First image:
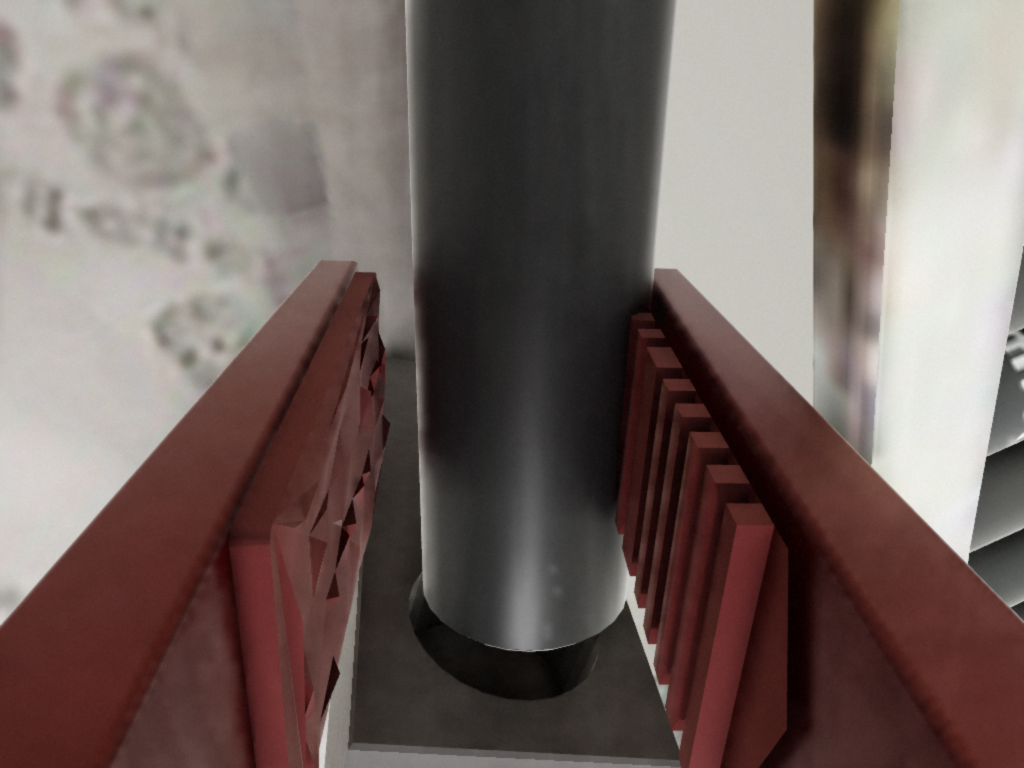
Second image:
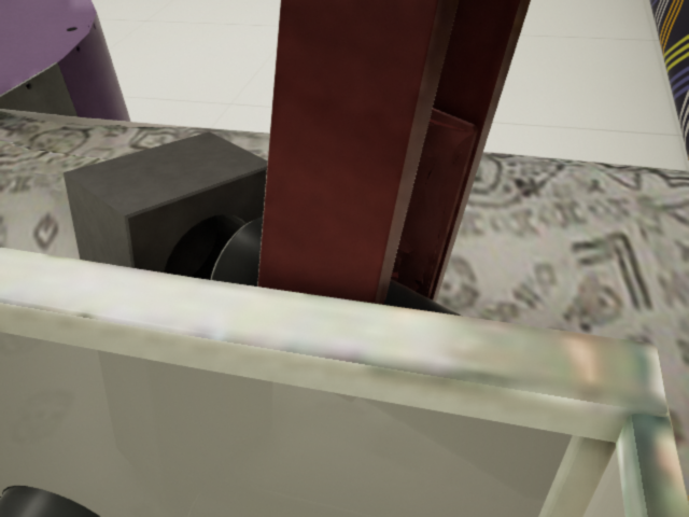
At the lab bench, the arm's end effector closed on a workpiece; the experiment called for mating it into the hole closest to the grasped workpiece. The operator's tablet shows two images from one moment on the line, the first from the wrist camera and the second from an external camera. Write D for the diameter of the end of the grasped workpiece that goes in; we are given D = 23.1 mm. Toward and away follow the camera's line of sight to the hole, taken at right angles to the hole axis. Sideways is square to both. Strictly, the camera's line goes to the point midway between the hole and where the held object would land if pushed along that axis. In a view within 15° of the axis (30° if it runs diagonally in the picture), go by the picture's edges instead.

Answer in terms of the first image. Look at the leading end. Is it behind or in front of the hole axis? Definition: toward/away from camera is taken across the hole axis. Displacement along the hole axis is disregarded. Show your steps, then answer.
The first image: leading end at (525, 591), hole at (505, 616)
The second image: leading end at (241, 262), hole at (211, 266)
Let g be the gap along the axis, d the offset away from the first image's camera, and s the offset to the right in the first image
s ≈ 1.2 mm
In the first image it looks 3.4 mm out along the axis: 0.73 g + 0.68 d - 0.01 s = 3.4
In the second image it looks -4.1 mm across the axis (down is positive): 0.89 d + 0.46 s = -4.1
Solving: g = 9.5 mm, d = -5.2 mm
Answer: in front
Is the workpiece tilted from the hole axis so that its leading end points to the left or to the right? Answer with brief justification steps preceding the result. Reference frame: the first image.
Leading end at (525, 591)
50 mm back along its center line: (538, 134)
If it were straight, that would be at (681, 162)
The difference has a component of 146.9 px to the left
At about 11.28 px/mm, that's 146.9 / 11.28 = 13.0 mm
Its back end leans asin(13.0 / 50) = 15° that way, so its leading end points to the right
Answer: right
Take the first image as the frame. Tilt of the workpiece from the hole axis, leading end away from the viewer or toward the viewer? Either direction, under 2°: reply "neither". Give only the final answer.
toward
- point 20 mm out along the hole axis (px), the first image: (550, 491)
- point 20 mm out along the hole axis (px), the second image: (271, 307)
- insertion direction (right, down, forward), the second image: [-0.73, -0.41, 0.55]
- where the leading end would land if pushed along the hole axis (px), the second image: (213, 244)
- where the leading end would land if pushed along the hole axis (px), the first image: (504, 649)
